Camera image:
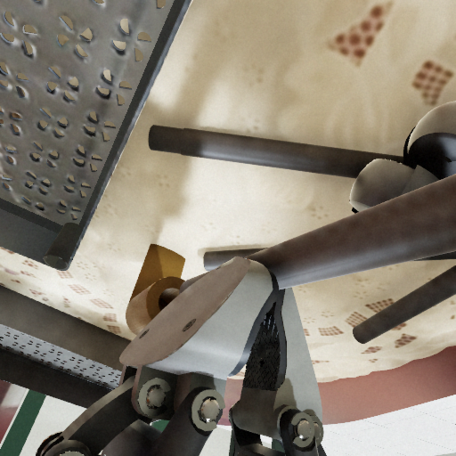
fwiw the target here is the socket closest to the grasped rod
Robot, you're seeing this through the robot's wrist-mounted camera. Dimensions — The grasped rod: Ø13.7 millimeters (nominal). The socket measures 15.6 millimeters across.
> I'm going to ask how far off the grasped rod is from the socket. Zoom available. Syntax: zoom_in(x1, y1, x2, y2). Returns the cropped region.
zoom_in(120, 250, 220, 350)
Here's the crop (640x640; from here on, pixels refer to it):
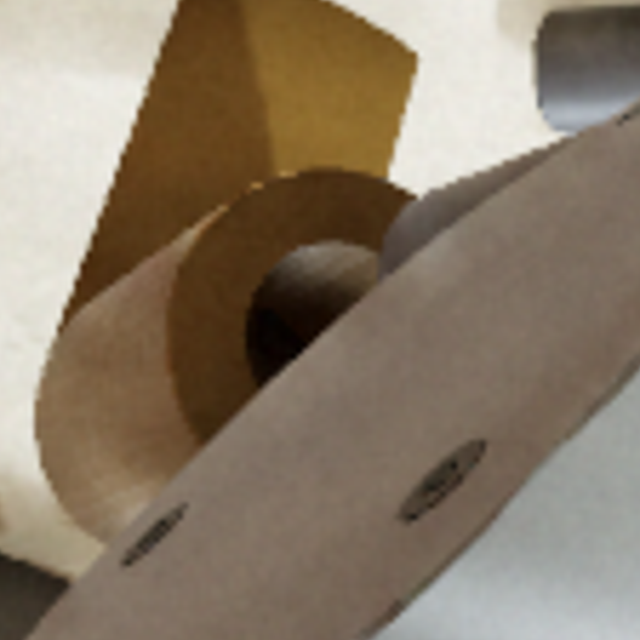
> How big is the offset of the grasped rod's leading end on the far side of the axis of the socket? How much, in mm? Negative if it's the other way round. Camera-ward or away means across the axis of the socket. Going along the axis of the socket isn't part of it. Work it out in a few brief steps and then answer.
Leading end at [463, 277], socket at [337, 337]
Gap along the axis ≈ 24.5 mm
Pushed straight in, it lands at [354, 330]
Its miss has a component of 18.5 px further from the camera
Scale that way ≈ 11.62 px/mm
Offset = 18.5 / 11.62 = 1.6 mm
Answer: 1.6
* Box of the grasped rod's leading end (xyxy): [375, 184, 547, 371]
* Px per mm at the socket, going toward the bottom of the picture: 12.2
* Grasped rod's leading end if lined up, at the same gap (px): [444, 284]
